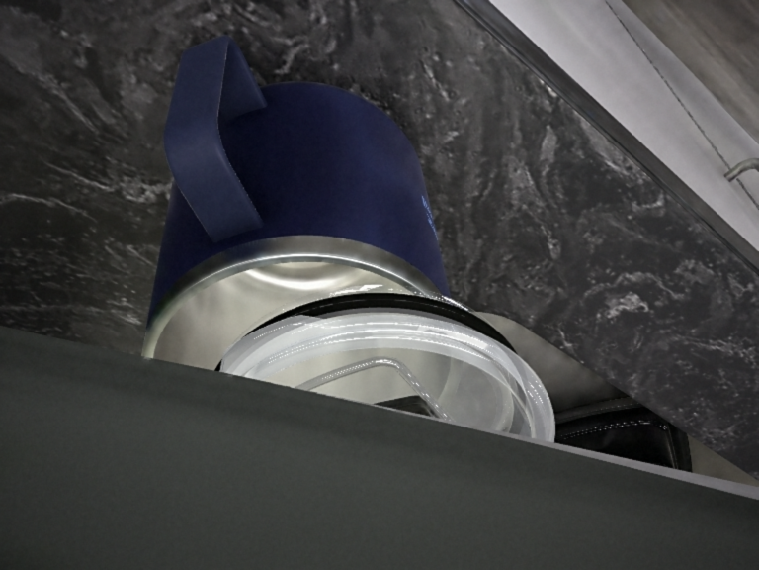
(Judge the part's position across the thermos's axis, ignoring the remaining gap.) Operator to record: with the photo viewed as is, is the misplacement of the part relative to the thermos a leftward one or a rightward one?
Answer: Rightward
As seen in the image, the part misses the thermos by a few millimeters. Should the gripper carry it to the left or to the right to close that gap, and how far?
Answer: To the left, 16 mm
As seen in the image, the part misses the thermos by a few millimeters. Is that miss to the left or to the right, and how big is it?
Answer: To the right, 16 mm
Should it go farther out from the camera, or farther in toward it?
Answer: Farther out from the camera, 8 mm.
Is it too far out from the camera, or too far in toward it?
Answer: Too far in toward the camera, 8 mm.
